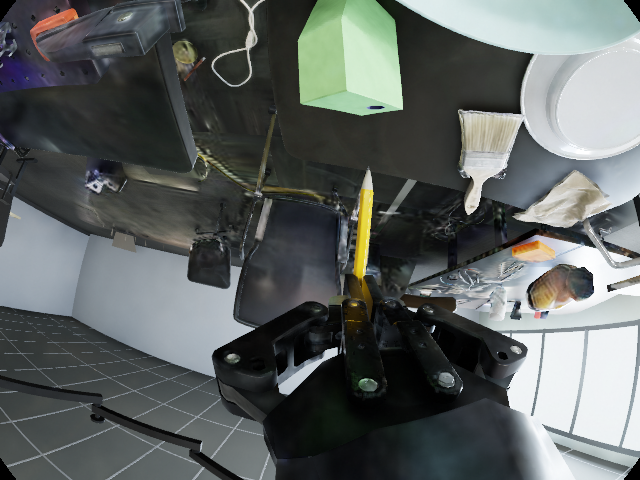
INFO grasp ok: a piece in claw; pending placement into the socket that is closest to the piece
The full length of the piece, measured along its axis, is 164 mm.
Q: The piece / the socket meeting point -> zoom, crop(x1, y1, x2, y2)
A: crop(320, 70, 460, 210)
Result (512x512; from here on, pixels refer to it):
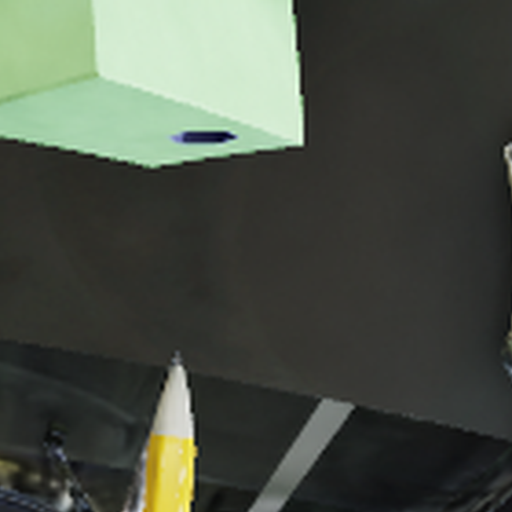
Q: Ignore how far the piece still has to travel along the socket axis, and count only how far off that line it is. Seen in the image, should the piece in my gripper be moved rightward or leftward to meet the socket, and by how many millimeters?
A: Rightward, 5 mm
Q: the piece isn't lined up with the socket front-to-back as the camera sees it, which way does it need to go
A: forward, toward the camera
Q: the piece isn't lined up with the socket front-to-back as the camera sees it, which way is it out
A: back, away from the camera
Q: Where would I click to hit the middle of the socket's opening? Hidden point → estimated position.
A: (203, 137)
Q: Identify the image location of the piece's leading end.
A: (178, 350)
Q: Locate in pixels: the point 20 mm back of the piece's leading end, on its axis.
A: (169, 475)
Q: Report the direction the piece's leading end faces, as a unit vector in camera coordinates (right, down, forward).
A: [0.05, -0.96, -0.29]
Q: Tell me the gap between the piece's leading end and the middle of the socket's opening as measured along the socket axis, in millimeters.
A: 32 mm
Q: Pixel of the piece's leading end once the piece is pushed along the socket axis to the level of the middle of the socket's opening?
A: (169, 153)
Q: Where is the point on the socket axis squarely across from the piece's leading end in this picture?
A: (212, 349)
